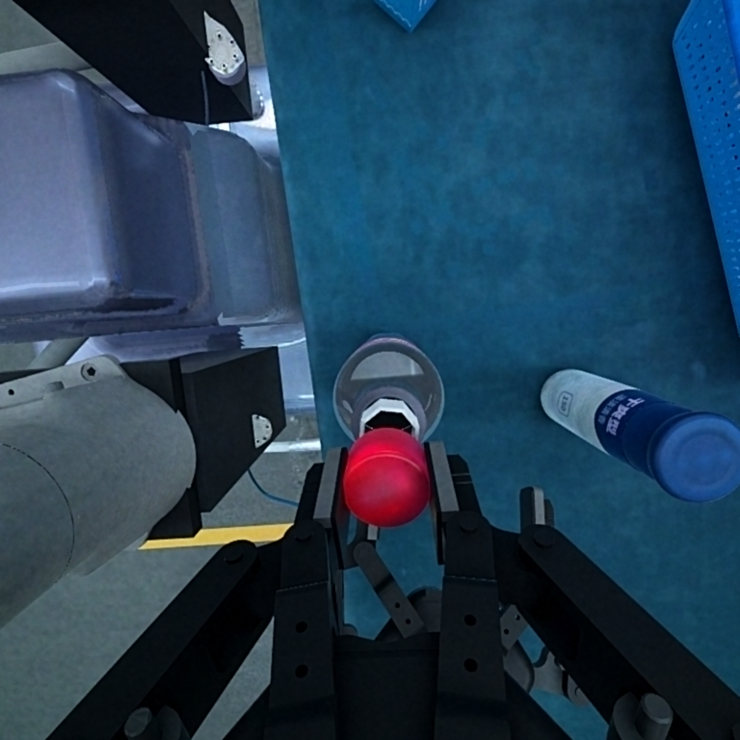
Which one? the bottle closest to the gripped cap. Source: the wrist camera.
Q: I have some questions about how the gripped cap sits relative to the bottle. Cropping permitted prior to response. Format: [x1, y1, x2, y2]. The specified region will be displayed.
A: [290, 380, 460, 550]
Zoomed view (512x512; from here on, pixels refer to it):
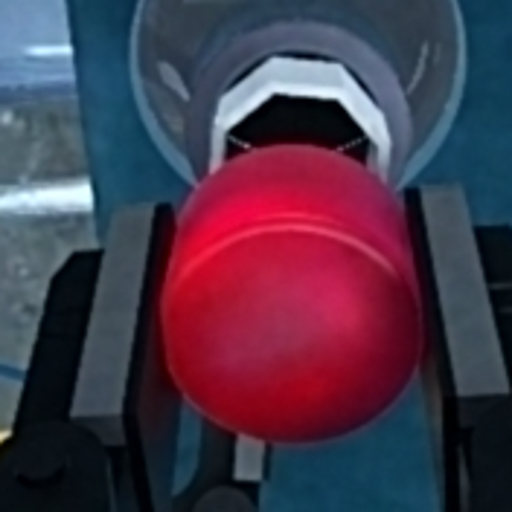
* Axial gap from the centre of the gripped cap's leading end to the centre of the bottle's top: 7 mm
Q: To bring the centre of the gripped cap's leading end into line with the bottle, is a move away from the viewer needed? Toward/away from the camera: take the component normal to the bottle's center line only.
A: No
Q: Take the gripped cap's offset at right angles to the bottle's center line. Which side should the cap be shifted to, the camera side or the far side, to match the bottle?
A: The camera side, 9 mm.
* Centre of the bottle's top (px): (298, 170)
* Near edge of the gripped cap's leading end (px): (292, 144)
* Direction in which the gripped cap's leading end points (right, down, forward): [0.05, -0.26, 0.96]
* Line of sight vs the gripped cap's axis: 27 degrees
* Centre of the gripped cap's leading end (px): (293, 255)
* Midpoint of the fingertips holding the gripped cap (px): (293, 287)
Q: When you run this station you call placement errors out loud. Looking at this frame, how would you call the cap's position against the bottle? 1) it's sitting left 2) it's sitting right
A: 1
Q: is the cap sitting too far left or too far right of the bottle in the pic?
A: too far left
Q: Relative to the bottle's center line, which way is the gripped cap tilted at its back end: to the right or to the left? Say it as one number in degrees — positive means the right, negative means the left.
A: -1
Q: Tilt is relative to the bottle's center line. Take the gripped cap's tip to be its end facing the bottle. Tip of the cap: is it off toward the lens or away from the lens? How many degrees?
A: Toward the lens, 8°
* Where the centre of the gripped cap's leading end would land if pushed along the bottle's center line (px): (293, 237)
